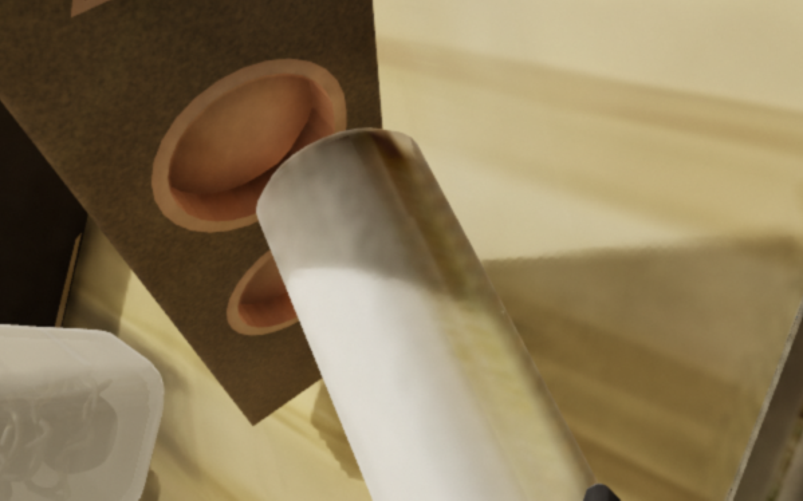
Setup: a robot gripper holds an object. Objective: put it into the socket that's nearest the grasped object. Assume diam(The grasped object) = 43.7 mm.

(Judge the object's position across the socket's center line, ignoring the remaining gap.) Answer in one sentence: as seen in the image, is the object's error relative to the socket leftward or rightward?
Its error is rightward.
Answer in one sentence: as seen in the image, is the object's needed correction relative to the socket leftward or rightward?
Its needed correction is leftward.
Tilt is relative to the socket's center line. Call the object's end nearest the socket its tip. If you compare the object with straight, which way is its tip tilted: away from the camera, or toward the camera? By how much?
Toward the camera, 5 degrees
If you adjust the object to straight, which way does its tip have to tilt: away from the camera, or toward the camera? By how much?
Away from the camera, 5 degrees
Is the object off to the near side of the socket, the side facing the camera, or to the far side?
far
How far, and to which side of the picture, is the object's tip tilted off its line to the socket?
14° to the right
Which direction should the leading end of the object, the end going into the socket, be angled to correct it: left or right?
left
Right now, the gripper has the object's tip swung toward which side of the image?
Right
